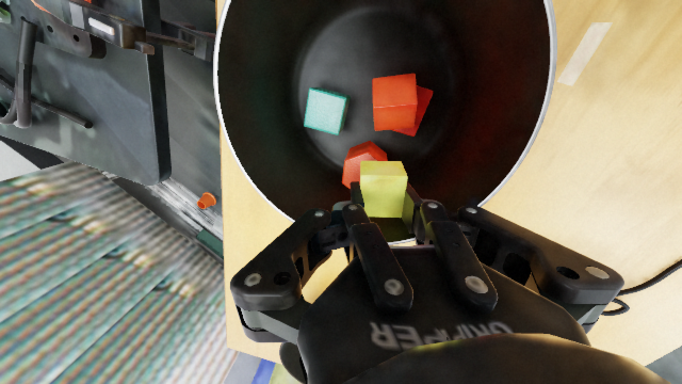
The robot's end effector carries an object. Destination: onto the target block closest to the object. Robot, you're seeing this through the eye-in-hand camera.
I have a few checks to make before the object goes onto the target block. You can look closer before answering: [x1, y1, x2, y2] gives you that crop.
[320, 100, 460, 240]
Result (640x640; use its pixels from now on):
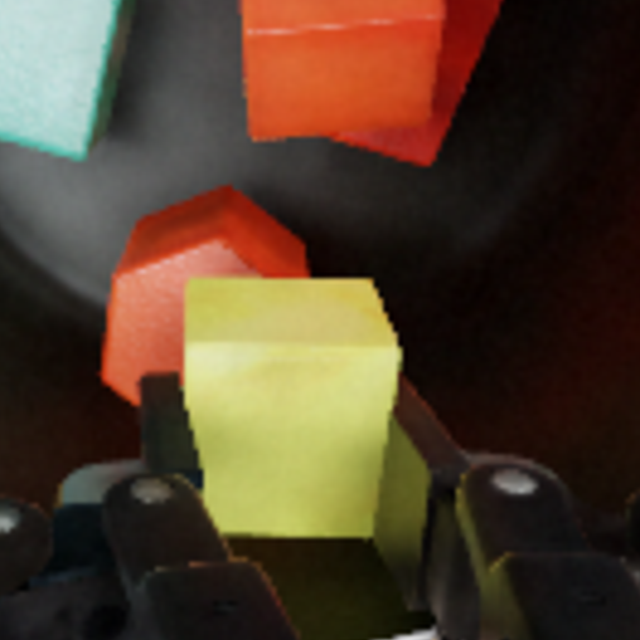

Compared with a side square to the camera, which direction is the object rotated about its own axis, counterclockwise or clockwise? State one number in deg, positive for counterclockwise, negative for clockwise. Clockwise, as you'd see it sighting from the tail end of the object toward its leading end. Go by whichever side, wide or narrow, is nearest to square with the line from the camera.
-12

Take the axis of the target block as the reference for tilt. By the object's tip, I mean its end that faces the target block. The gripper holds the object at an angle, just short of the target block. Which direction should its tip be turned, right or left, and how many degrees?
Right, 4 degrees

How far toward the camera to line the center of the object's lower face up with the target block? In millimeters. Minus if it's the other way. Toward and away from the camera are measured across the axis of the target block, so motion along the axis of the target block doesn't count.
-2.5

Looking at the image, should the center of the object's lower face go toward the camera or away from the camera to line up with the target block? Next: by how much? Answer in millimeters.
away, 2.5 mm
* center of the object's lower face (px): [272, 365]
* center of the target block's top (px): [202, 345]
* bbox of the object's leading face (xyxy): [182, 274, 372, 449]
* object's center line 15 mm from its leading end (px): [278, 406]
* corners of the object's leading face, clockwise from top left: [186, 274], [372, 276], [351, 449], [182, 445]
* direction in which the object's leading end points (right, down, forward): [0.08, -0.49, 0.87]
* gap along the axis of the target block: 12.9 mm
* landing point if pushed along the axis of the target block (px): [272, 337]
